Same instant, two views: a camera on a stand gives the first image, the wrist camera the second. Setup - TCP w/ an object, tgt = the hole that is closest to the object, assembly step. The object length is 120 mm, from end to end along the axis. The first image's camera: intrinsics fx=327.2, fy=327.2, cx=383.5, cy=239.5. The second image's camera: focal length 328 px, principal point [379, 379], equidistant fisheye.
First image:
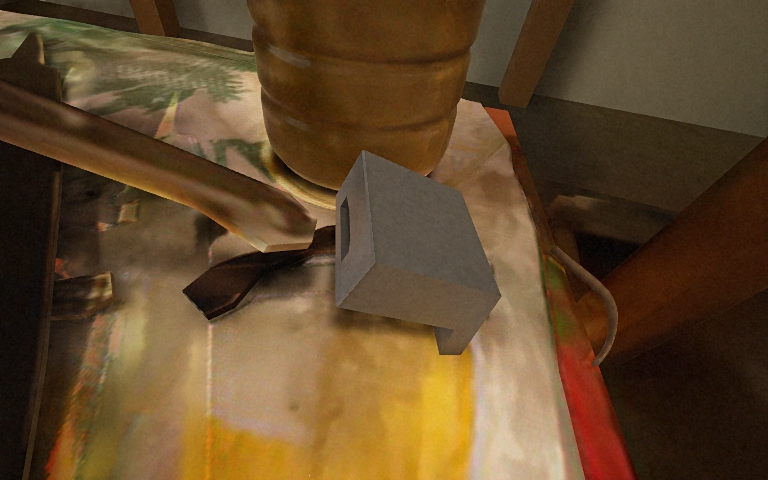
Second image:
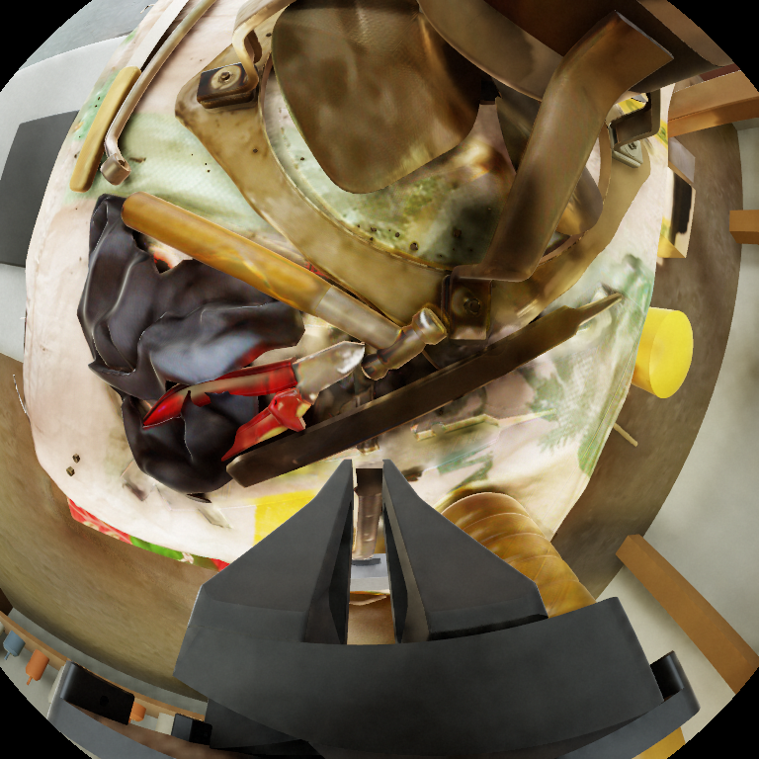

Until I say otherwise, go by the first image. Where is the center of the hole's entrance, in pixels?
[345, 225]

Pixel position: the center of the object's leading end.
[315, 232]

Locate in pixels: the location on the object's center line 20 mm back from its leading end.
[222, 200]

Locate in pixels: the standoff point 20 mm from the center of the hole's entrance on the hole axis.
[262, 200]

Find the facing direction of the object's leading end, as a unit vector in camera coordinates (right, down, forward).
[0.81, 0.31, 0.50]

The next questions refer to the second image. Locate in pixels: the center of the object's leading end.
[359, 558]

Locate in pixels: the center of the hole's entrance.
[366, 562]

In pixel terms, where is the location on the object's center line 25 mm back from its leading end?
[359, 547]

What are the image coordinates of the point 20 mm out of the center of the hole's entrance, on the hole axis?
[367, 551]

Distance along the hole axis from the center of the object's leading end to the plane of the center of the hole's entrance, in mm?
7 mm

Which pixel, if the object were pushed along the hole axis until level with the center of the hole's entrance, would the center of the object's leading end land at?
[359, 561]

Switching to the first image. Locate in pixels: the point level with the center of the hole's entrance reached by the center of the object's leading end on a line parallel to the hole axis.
[344, 241]

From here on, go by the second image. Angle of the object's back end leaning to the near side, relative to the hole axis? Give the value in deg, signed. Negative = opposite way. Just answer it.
6

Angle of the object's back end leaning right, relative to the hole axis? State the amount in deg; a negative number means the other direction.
0

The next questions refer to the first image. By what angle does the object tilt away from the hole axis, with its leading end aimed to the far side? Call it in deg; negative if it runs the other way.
5

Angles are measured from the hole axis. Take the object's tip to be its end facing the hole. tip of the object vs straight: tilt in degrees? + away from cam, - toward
+5°

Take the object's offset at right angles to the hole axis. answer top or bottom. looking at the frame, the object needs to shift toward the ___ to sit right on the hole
top

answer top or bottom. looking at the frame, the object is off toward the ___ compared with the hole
bottom
